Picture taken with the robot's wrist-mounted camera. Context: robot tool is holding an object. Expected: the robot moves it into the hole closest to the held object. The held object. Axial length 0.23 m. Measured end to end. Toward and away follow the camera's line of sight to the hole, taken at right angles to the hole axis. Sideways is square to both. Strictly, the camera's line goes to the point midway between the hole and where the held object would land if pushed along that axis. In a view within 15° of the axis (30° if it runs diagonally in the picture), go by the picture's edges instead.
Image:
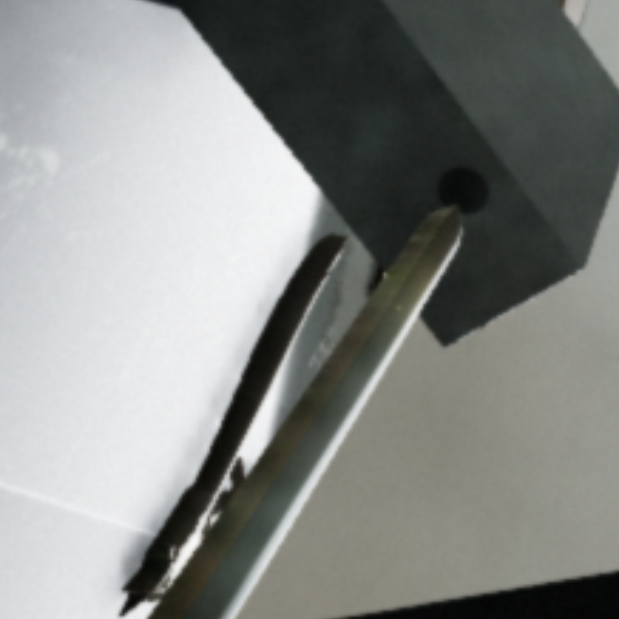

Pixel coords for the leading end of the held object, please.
(455, 208)
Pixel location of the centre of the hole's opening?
(463, 191)
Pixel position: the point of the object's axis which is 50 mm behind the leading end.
(332, 410)
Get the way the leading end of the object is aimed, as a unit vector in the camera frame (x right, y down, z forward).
[0.21, -0.37, 0.90]
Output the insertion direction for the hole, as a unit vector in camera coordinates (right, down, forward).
[0.22, -0.42, 0.88]
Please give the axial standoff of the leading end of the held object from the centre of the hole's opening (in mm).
2 mm
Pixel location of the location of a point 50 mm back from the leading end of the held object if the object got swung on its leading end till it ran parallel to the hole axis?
(324, 433)
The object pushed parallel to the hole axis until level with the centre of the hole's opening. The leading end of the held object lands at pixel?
(459, 203)
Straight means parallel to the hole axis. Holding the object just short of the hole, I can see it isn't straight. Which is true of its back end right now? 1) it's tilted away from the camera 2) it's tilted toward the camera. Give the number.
2
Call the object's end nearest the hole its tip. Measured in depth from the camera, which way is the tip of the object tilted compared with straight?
Away from the camera
